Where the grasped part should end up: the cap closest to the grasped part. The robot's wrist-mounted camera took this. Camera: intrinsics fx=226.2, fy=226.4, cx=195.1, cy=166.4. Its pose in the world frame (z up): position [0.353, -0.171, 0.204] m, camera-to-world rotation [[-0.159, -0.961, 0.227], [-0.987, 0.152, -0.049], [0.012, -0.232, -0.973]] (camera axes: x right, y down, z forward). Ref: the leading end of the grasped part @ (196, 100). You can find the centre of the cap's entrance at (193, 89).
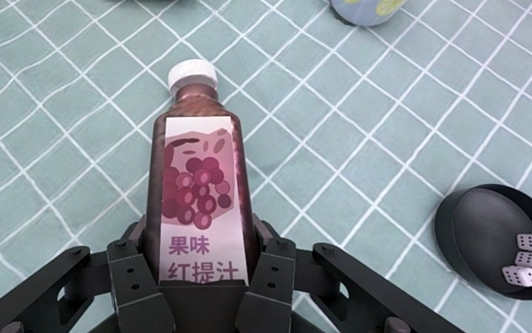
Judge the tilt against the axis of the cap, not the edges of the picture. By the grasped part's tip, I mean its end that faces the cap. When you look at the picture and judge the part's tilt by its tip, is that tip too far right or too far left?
The tip is too far right.
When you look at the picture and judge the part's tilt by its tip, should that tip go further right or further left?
The tip should go further left.
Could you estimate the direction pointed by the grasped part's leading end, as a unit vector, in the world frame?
[0.96, -0.14, -0.24]
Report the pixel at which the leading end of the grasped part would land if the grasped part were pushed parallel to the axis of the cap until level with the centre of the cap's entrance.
(194, 87)
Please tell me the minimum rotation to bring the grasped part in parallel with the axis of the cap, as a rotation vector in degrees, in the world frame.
[0, -14, 8]
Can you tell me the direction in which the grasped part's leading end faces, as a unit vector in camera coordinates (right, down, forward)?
[-0.02, -0.89, 0.46]
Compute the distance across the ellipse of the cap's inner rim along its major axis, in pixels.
44 px
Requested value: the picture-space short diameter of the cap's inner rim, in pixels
24 px
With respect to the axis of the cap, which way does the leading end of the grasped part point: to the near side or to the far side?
Far side
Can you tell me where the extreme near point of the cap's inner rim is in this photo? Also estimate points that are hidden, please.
(191, 76)
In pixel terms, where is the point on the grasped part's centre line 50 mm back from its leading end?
(198, 153)
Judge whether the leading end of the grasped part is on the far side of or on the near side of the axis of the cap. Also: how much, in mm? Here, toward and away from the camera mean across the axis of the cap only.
Near side, 2.9 mm
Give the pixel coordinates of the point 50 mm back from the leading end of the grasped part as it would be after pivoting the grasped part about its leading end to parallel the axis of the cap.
(207, 158)
